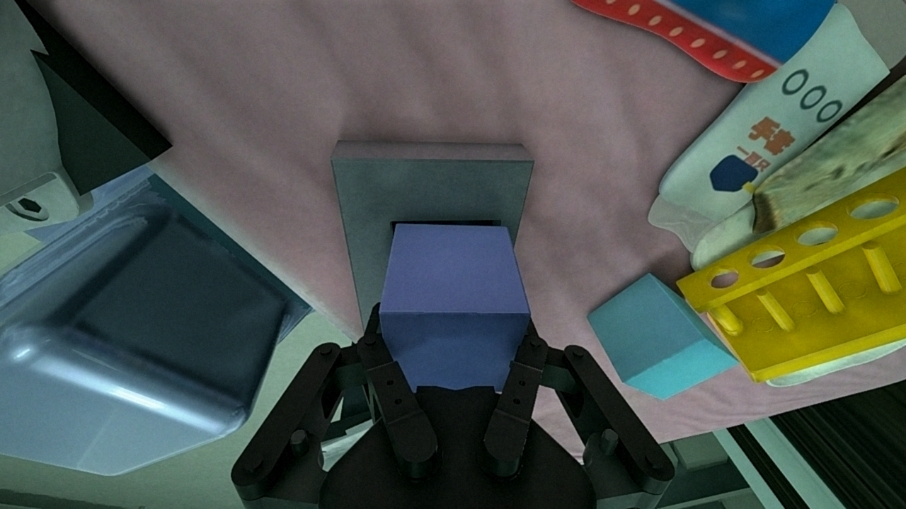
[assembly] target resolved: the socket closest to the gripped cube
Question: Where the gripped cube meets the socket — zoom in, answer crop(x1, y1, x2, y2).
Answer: crop(330, 160, 530, 360)
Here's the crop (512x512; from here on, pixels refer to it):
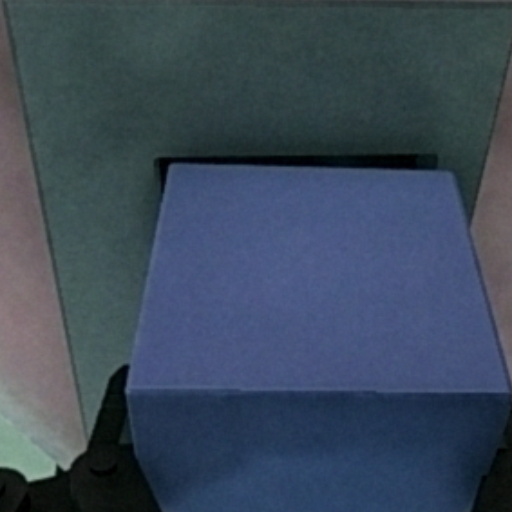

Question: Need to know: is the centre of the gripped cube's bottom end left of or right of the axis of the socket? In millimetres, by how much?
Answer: right, 3.3 mm

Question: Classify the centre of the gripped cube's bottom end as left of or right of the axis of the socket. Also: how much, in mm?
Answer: right, 3.3 mm

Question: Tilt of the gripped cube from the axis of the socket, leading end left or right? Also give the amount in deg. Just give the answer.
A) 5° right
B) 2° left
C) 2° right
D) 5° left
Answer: A

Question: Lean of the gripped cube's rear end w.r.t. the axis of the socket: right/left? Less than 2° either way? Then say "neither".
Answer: left

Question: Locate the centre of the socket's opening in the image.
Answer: [292, 270]

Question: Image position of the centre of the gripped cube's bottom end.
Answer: [306, 277]

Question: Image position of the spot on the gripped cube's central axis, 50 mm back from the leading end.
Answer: [310, 436]

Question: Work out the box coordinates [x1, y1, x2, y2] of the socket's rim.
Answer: [153, 153, 439, 367]

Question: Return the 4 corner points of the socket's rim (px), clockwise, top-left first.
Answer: [153, 157], [439, 153], [400, 357], [169, 367]

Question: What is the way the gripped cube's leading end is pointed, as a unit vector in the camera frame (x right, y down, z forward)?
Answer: [-0.03, -0.64, 0.76]

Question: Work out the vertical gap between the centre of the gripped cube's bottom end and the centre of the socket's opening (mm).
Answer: 3.5 mm

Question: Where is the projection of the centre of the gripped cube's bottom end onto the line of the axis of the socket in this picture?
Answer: [294, 279]

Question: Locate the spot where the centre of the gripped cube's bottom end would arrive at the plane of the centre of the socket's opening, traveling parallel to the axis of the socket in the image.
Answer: [305, 268]
